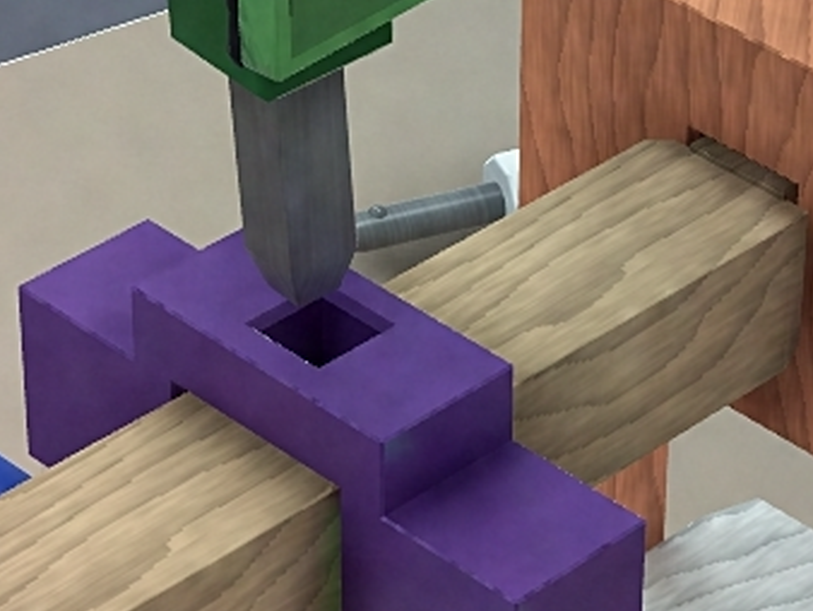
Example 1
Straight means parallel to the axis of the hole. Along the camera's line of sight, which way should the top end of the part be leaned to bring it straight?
Away from the camera
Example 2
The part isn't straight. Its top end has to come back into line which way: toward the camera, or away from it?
away
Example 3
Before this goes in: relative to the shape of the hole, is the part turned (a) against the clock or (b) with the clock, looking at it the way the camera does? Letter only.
b
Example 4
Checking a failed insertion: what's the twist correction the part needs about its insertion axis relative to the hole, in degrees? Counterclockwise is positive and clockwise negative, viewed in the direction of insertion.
6°
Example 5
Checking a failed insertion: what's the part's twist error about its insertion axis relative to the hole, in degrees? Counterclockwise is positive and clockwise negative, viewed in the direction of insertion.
-6°
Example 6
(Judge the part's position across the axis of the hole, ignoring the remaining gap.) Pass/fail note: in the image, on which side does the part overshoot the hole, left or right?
Left
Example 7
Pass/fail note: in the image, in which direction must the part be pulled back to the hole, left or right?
Right
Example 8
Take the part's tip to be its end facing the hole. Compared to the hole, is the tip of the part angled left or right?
Right.
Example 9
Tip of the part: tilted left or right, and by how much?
Right by 3°
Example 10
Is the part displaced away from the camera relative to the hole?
No
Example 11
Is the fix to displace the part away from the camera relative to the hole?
Yes
